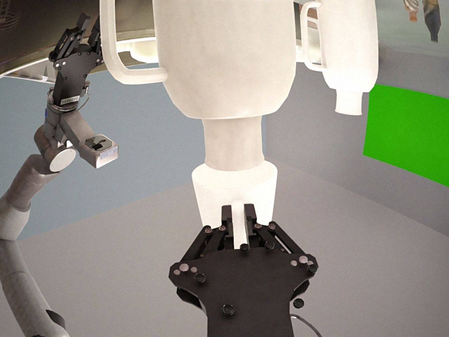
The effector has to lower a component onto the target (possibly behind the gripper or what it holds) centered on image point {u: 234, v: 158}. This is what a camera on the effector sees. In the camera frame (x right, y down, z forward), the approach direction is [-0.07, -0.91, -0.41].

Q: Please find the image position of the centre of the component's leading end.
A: x=234, y=170

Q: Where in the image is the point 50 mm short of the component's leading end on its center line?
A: x=236, y=210

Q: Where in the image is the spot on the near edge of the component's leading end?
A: x=235, y=189

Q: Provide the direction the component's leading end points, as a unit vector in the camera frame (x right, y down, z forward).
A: [-0.07, -0.93, -0.35]

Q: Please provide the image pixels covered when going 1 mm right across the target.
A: 1.0

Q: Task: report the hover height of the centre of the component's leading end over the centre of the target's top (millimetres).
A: 13.7 mm

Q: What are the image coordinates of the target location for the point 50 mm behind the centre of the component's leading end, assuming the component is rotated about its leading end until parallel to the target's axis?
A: x=236, y=208

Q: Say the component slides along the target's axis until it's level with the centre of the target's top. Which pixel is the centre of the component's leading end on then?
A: x=233, y=158

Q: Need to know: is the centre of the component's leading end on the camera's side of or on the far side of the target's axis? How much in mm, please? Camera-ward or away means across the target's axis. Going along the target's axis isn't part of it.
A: Can't tell exactly from this view: somewhere between 10.0 mm to the camera's side and 2.0 mm to the far side. A closer look or another angle would help.

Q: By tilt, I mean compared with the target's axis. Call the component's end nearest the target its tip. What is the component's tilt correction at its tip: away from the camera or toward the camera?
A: The tip needs 4° toward the camera.

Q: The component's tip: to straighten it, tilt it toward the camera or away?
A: Toward, by 4°.
